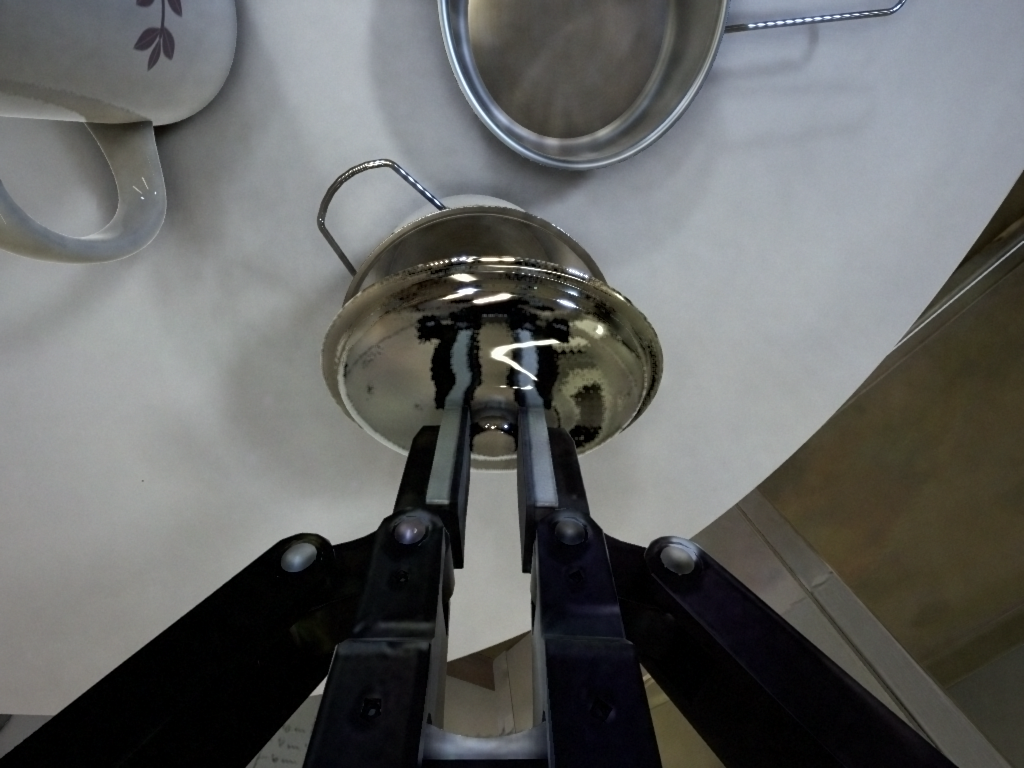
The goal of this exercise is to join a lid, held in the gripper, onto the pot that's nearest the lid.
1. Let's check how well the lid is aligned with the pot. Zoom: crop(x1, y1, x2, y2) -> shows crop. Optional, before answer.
crop(270, 0, 860, 590)
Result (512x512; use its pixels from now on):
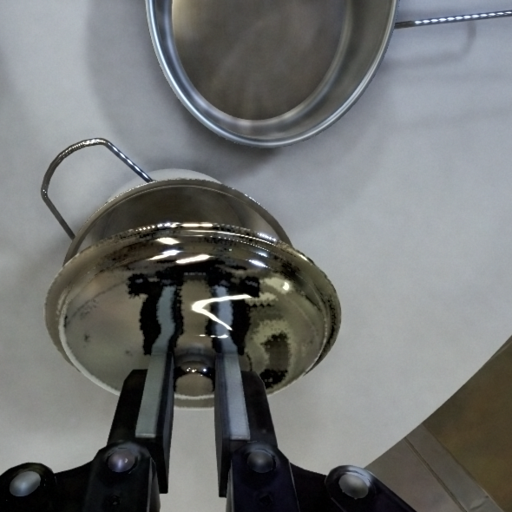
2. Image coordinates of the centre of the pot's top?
(185, 306)
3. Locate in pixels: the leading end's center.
(194, 339)
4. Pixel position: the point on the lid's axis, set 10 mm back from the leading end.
(194, 364)
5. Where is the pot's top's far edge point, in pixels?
(203, 401)
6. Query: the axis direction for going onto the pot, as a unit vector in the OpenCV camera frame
[-0.13, -0.46, 0.88]
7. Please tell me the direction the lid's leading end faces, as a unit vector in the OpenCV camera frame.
[-0.01, -0.80, 0.60]
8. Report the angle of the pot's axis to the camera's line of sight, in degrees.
24
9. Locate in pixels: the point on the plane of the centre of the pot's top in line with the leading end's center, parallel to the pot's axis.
(188, 307)
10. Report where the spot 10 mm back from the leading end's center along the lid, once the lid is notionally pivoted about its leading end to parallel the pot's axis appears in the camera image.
(197, 354)
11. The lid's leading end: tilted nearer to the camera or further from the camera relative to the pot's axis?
nearer
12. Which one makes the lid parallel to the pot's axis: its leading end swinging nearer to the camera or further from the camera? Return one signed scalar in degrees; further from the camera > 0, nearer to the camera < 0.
24
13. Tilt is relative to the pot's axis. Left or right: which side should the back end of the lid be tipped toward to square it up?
Right
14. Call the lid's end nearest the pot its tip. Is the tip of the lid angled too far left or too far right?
Too far right
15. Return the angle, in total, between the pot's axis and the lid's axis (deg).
26
